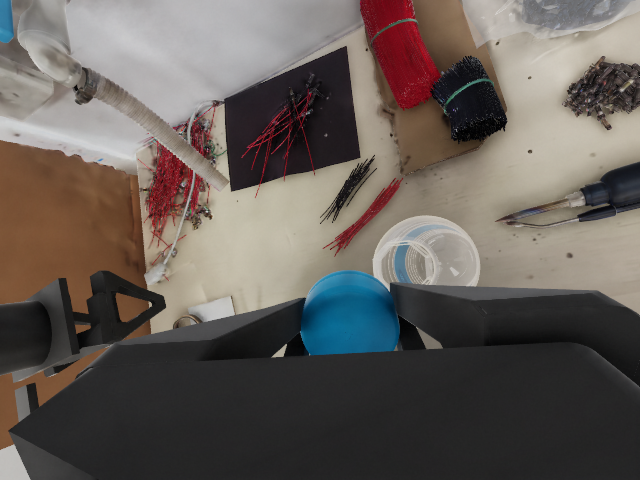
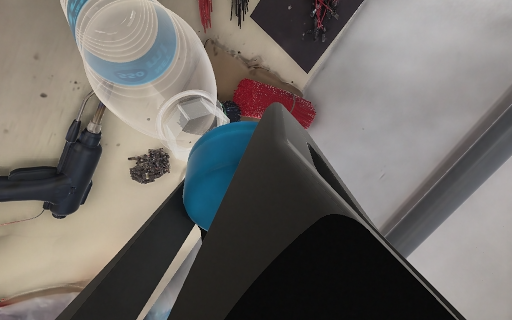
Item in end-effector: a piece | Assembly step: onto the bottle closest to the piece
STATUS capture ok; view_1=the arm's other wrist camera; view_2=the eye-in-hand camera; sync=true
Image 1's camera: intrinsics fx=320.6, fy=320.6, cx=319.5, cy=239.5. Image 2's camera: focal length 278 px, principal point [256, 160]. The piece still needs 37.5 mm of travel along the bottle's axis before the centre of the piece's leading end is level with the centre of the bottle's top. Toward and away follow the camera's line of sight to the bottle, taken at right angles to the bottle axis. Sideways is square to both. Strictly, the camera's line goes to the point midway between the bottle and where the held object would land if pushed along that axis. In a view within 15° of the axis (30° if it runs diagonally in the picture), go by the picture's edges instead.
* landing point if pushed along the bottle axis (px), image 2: [194, 104]
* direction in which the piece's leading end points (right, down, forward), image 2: [-0.06, -0.68, 0.73]
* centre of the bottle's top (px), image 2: [203, 139]
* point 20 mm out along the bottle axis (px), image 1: [388, 270]
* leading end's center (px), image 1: [349, 311]
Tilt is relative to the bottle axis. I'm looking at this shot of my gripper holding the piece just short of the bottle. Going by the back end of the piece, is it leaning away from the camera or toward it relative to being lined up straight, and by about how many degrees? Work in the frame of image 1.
Toward the camera, 14.4°
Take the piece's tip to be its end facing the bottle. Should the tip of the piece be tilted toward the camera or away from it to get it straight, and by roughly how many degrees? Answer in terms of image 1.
Toward the camera, 14.4°
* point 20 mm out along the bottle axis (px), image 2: [225, 169]
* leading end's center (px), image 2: [245, 166]
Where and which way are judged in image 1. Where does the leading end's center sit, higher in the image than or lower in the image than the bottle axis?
lower
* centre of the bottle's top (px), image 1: [399, 268]
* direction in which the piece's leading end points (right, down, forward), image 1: [0.08, -0.27, 0.96]
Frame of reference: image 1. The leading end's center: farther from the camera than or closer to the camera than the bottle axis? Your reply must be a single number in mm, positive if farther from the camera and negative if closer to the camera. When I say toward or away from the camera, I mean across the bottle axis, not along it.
14
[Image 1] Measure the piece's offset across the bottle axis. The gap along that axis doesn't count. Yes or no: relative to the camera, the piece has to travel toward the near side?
Yes
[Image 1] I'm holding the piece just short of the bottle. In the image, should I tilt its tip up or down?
Down
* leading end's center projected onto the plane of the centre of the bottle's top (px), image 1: [378, 299]
